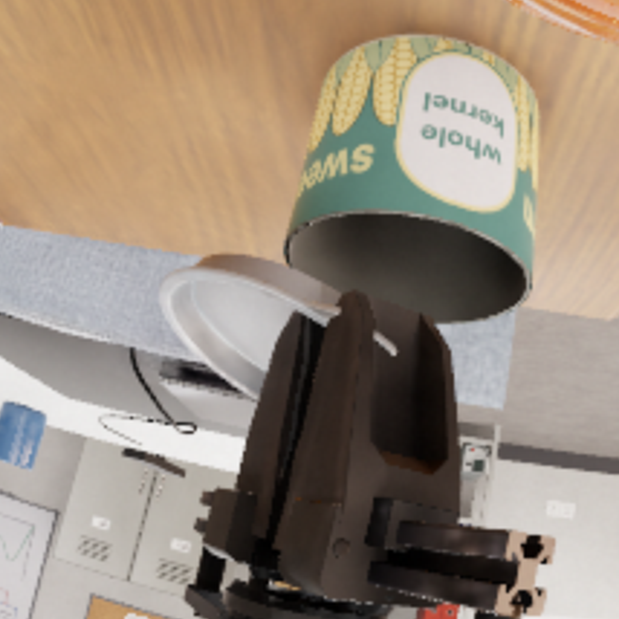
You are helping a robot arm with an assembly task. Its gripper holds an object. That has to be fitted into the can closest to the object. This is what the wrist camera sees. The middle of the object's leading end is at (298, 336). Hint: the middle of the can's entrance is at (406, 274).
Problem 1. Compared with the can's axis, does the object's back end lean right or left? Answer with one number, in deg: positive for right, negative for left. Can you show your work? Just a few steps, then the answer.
Leading end at (298, 336)
10 mm back along its center line: (278, 371)
If it were straight, that would be at (289, 376)
The difference has a component of 11.3 px left
At about 4.35 px/mm, that's 11.3 / 4.35 = 2.6 mm
Its back end leans asin(2.6 / 10) = 15° that way, so its leading end points right
So: -15
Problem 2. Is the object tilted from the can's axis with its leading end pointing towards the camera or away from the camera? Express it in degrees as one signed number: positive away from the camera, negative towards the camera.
8
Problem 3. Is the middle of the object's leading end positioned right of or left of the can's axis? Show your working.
Leading end at (298, 336), can at (406, 274)
Gap along the axis ≈ 24.3 mm
Pushed straight in, it lands at (318, 245)
Its miss has a component of 91.6 px left
Scale that way ≈ 3.96 px/mm
Offset = 91.6 / 3.96 = 23.1 mm
So: left
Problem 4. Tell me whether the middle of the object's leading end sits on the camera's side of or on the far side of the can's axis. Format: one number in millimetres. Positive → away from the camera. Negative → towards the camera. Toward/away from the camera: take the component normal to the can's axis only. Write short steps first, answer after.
Leading end at (298, 336), can at (406, 274)
Gap along the axis ≈ 24.3 mm
Pushed straight in, it lands at (318, 245)
Its miss has a component of 13.1 px towards the camera
Scale that way ≈ 1.69 px/mm
Offset = 13.1 / 1.69 = 7.8 mm
So: -7.8
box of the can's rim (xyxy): [290, 212, 526, 320]
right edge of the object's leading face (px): (414, 390)
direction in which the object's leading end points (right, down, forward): [0.47, -0.76, 0.46]
